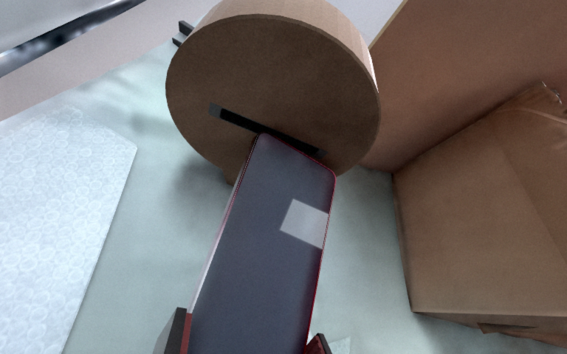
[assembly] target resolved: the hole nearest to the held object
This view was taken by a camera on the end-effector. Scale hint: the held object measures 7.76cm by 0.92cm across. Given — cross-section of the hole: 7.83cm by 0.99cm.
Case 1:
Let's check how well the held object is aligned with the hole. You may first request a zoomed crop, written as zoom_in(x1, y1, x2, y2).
zoom_in(130, 14, 470, 354)
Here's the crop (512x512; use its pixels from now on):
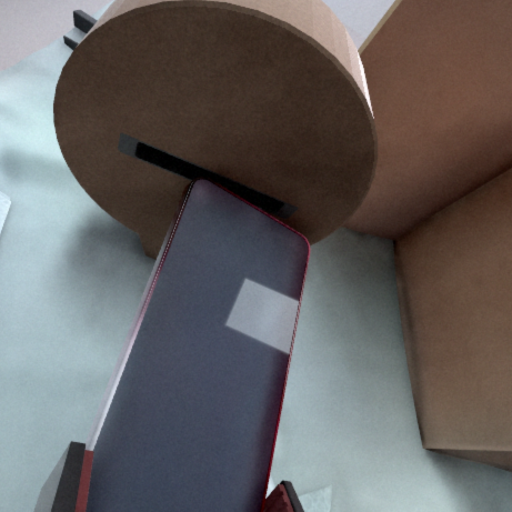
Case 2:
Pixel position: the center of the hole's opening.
(212, 180)
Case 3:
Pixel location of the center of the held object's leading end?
(255, 210)
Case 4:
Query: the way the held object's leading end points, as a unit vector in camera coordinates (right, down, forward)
[0.26, -0.88, 0.40]
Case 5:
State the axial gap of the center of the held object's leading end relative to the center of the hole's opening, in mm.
3.8 mm
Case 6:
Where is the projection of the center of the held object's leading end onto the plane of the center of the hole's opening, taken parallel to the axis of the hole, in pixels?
(255, 205)
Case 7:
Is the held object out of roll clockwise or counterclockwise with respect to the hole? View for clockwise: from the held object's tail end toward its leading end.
Clockwise
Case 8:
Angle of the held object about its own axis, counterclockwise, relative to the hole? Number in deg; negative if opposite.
-10.5
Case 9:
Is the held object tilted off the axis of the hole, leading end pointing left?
No
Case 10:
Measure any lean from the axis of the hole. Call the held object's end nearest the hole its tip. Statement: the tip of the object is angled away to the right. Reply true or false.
true
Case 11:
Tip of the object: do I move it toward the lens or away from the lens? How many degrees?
Away from the lens, 10.3°
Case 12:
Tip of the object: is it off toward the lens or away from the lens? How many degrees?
Toward the lens, 10.3°
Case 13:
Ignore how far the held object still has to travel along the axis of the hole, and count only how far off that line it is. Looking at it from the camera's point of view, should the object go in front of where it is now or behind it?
front
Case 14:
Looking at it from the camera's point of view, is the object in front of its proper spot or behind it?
behind
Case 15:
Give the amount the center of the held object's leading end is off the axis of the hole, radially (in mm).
27.1 mm
